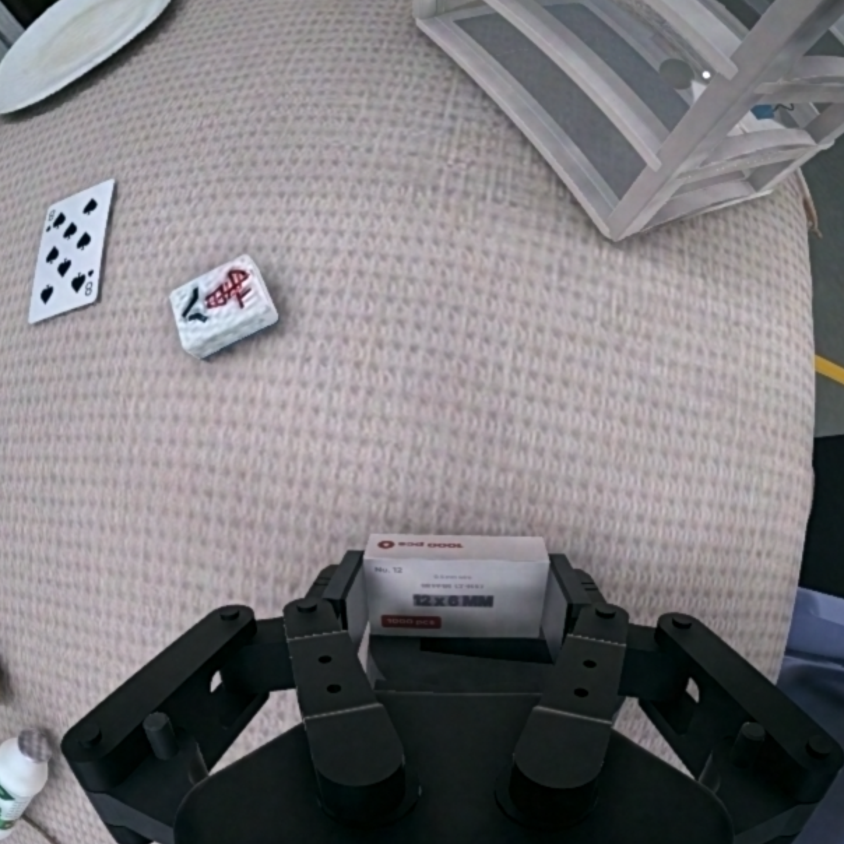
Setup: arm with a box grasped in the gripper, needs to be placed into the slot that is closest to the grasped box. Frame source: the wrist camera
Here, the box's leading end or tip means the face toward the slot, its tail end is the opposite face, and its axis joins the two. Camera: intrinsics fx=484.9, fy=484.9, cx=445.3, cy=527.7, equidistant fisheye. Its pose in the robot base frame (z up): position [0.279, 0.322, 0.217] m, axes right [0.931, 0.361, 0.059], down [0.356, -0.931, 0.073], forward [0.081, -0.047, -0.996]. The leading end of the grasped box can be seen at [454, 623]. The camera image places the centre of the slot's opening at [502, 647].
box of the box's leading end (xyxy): [370, 607, 538, 638]
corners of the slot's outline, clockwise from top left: [421, 625], [573, 642], [585, 666], [419, 650]
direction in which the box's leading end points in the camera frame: [-0.01, 0.88, 0.47]
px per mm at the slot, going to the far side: 1.5
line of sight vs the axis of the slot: 60°
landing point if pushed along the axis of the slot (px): [451, 637]
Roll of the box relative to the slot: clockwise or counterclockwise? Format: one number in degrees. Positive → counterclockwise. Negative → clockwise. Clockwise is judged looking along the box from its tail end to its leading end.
-1
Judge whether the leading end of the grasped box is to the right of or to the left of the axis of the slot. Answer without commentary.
left
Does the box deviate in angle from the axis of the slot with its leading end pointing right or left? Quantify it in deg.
6° right
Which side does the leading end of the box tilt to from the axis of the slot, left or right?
right
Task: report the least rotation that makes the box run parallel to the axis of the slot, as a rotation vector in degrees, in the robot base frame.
[-10, 0, -8]
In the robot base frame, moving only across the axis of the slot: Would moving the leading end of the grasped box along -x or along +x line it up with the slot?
+x
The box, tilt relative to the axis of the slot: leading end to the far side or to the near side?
far side
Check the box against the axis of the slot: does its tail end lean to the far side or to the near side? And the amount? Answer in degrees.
12° to the near side
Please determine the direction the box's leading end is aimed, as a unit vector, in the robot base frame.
[0.34, -0.85, -0.41]
